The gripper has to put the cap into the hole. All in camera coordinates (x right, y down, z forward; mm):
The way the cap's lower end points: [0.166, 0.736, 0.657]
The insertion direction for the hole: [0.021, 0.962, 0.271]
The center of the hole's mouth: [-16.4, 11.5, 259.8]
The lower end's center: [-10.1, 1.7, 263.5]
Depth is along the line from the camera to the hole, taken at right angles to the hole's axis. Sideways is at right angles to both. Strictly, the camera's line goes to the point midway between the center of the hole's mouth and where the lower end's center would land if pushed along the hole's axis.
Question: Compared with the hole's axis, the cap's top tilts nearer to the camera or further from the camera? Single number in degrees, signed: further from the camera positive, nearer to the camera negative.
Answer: -25.4

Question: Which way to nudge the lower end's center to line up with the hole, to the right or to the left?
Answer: Left

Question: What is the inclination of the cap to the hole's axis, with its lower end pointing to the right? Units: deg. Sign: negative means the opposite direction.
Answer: +9.9

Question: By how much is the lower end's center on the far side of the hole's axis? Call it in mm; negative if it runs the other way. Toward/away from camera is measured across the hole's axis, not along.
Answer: +5.8
